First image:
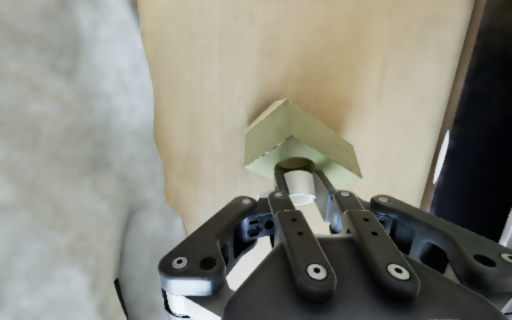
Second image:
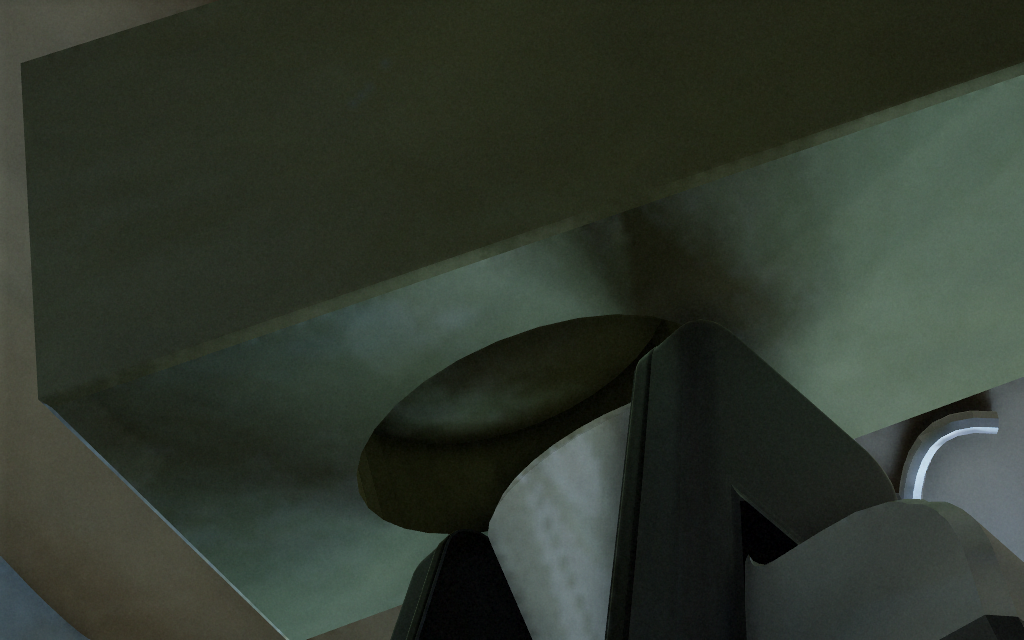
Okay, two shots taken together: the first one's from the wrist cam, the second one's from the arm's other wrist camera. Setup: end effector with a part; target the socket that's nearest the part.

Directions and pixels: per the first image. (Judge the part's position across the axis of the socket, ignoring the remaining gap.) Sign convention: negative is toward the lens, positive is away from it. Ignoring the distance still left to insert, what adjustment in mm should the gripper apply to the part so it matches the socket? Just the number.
-7.3
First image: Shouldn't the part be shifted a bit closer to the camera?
Yes
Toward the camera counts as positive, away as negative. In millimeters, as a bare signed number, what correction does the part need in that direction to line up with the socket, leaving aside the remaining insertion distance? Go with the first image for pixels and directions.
7.3
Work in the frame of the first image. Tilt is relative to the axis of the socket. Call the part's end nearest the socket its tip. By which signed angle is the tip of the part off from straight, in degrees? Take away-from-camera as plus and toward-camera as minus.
-6°
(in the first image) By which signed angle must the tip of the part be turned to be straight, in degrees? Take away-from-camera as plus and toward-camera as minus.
+6°
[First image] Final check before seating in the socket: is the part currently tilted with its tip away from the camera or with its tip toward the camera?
It is tilted with its tip 6° toward the camera.
